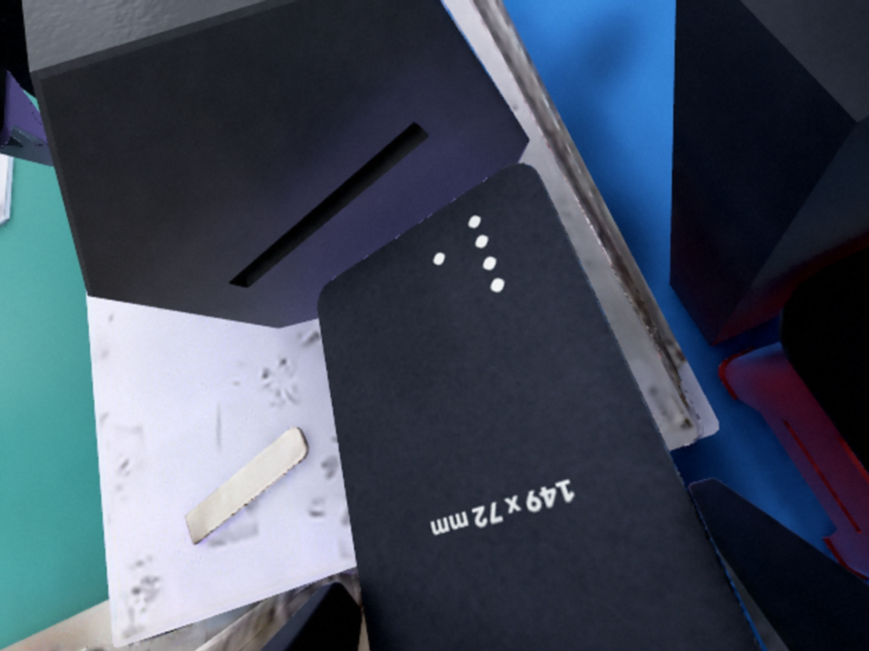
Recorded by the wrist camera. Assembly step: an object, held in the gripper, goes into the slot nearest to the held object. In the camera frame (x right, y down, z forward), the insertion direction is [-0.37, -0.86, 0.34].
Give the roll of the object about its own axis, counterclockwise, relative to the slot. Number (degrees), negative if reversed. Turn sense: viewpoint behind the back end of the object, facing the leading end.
0

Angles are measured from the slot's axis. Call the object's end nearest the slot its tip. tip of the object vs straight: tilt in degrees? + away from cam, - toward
+5°

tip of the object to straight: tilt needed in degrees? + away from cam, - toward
-5°

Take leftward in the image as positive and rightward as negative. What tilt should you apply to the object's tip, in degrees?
7°

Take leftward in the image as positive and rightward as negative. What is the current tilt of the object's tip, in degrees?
-7°

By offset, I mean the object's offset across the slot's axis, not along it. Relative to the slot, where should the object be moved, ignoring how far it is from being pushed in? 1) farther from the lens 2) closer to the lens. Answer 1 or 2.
1

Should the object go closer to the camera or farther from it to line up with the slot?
Farther
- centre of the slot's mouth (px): (319, 216)
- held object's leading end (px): (409, 230)
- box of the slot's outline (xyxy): [227, 121, 429, 288]
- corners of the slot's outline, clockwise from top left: (227, 283), (414, 121), (429, 135), (247, 288)
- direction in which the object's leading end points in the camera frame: [-0.24, -0.87, 0.43]
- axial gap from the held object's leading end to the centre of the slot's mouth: 18.9 mm
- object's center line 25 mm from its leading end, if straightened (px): (445, 310)
